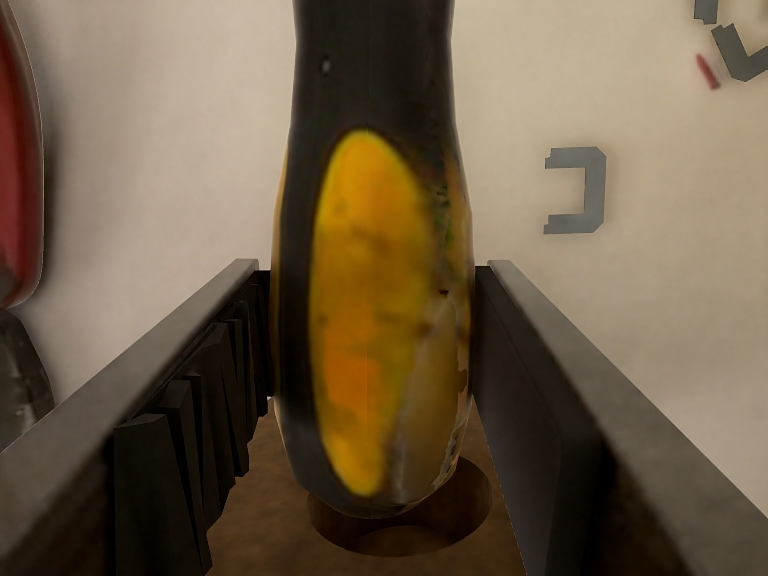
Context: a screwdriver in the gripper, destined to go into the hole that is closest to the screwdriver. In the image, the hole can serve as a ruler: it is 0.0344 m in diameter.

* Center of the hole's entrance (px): (399, 491)
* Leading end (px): (372, 493)
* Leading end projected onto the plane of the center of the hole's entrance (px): (373, 505)
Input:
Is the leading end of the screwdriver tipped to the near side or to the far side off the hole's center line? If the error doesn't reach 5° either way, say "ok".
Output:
ok
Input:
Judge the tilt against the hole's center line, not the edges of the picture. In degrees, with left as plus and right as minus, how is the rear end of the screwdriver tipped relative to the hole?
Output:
-5°
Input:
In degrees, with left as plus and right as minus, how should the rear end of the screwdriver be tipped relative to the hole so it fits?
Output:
+5°
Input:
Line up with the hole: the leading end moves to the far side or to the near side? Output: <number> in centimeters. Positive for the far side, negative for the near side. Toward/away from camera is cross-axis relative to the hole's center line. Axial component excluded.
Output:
0.37
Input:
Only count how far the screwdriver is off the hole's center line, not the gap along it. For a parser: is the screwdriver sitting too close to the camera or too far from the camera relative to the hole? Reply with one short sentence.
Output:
It is too close to the camera.
